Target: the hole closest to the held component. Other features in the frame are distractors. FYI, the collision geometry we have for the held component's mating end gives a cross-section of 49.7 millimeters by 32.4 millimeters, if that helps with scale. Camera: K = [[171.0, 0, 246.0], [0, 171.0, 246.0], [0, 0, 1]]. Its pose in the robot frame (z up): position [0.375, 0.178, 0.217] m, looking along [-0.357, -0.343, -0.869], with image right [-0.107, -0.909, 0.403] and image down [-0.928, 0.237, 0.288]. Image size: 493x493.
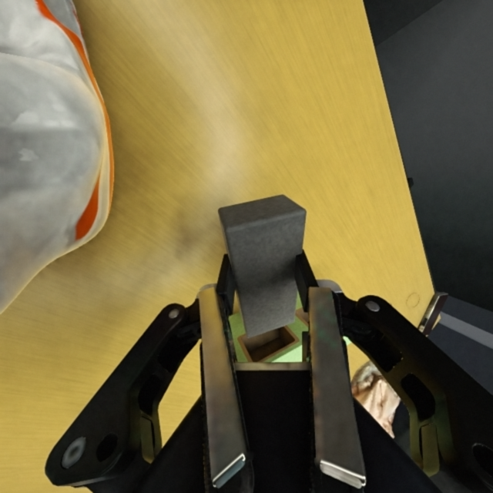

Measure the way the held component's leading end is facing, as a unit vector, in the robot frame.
[-0.97, -0.11, -0.23]
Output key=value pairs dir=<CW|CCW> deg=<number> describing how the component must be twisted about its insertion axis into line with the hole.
dir=CCW deg=11
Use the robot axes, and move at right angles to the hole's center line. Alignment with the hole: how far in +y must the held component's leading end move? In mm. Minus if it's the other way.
1.6
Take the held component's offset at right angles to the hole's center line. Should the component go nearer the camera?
Yes
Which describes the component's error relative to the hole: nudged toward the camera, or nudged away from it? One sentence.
It's nudged away from the camera.
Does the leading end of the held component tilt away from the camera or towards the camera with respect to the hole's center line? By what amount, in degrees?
Away, 15°
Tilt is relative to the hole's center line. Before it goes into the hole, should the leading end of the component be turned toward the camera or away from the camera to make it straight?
toward
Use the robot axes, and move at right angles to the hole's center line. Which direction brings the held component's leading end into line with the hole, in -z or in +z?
+z
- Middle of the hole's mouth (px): (267, 339)
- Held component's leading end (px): (266, 316)
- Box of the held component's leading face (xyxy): [239, 297, 295, 339]
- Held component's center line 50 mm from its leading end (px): (263, 284)
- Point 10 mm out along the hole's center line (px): (267, 332)
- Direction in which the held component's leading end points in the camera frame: [0.11, 0.80, 0.58]
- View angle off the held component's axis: 31°
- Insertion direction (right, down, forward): [0.11, 0.93, 0.36]
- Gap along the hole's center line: 28.6 mm
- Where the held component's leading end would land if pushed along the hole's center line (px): (267, 337)
